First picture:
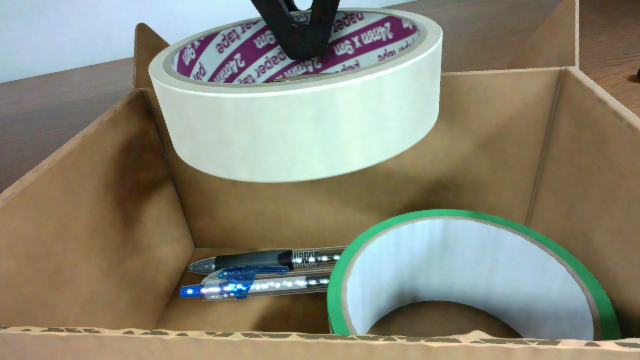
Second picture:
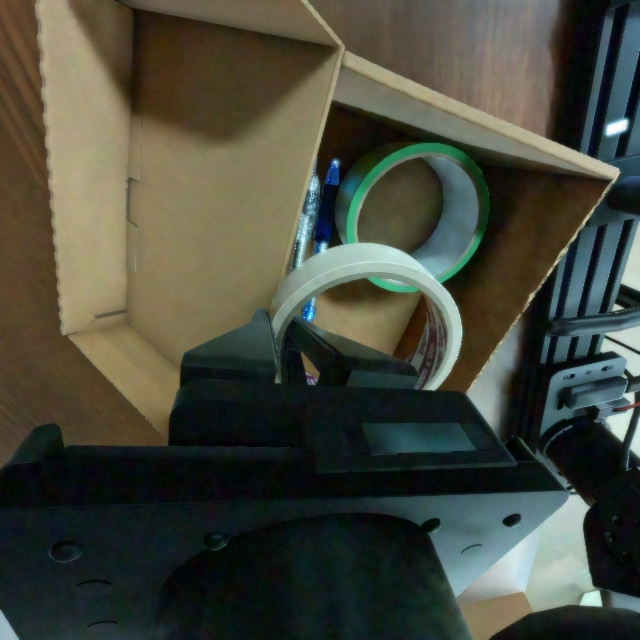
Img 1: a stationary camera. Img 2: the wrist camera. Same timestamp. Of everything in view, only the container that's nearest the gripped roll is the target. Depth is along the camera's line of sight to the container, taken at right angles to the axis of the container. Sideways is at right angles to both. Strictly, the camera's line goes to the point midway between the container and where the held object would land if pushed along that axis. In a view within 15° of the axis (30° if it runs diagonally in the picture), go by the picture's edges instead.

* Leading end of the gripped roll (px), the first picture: (304,111)
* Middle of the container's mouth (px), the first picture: (326,156)
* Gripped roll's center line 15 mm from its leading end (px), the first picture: (298,69)
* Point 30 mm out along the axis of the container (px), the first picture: (316,59)
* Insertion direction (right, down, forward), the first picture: [0.09, 0.83, 0.55]
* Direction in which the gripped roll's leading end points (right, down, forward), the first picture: [0.11, 0.83, 0.54]
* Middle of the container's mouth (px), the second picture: (398,317)
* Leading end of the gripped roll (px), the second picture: (354,327)
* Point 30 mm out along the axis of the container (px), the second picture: (419,349)
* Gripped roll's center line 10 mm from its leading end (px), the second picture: (358,338)
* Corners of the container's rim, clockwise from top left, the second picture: (339,65), (608,178), (428,444), (245,419)
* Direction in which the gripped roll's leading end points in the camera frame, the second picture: [-0.09, -0.51, 0.86]
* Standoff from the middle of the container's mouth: 0.0047 m
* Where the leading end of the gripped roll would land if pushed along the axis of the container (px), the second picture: (352,323)
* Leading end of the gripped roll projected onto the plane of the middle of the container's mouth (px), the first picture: (305,123)
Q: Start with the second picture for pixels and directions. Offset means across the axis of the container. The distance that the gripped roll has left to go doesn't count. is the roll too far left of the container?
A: yes
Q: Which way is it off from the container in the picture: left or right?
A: Left
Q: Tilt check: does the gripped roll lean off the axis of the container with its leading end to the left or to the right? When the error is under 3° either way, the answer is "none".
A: none
